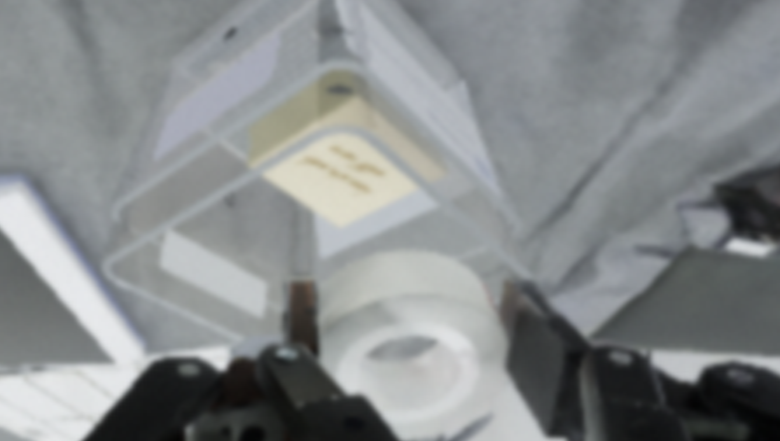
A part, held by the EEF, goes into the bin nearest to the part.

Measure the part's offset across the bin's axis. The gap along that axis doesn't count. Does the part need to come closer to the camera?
No.

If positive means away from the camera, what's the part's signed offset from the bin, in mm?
-3.4 mm

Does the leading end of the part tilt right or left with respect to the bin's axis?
Left

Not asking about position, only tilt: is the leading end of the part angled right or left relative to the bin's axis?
Left

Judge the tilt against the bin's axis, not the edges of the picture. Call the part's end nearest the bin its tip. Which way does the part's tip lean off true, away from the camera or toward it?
Away
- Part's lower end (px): [396, 326]
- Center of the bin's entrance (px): [316, 279]
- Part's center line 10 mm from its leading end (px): [402, 350]
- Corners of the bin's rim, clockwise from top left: [99, 270], [345, 123], [534, 287], [301, 365]
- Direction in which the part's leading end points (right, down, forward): [0.01, -0.60, 0.80]
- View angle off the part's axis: 42°
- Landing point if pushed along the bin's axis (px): [391, 269]
